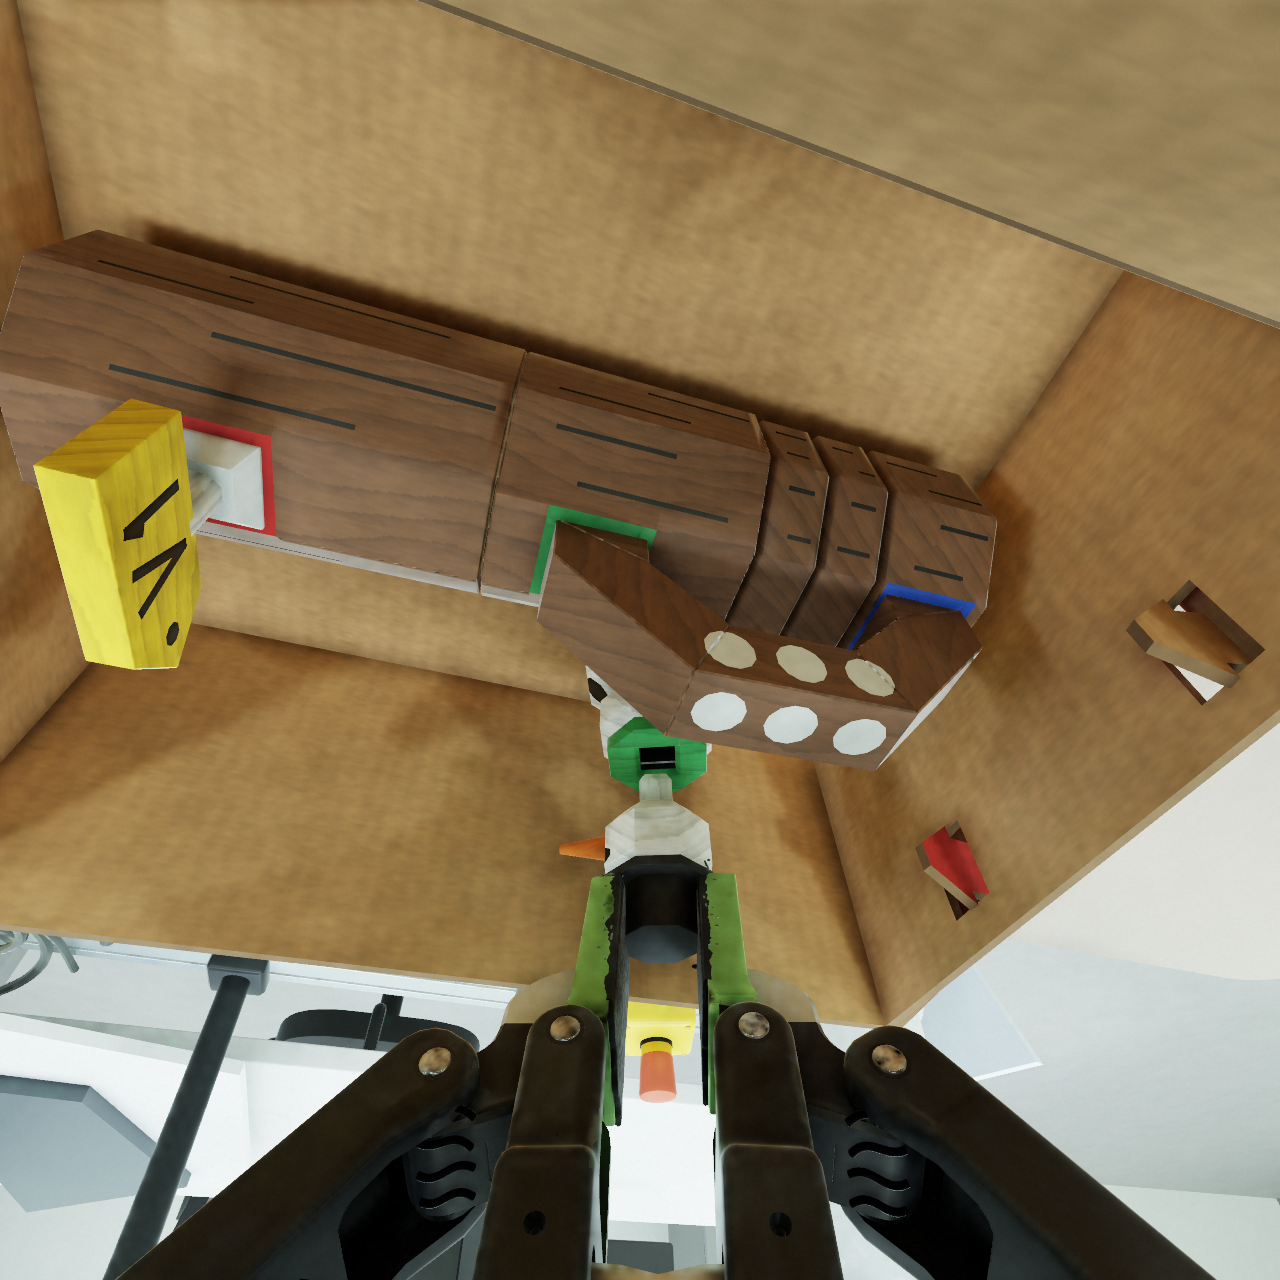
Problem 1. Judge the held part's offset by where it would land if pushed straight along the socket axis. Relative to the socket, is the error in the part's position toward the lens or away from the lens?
Away from the lens
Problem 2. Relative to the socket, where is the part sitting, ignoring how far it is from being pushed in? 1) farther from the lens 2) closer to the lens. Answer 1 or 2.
1
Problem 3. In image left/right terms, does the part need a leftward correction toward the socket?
No
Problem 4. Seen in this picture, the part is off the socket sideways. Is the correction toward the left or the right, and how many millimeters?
Toward the right, 0.8 mm
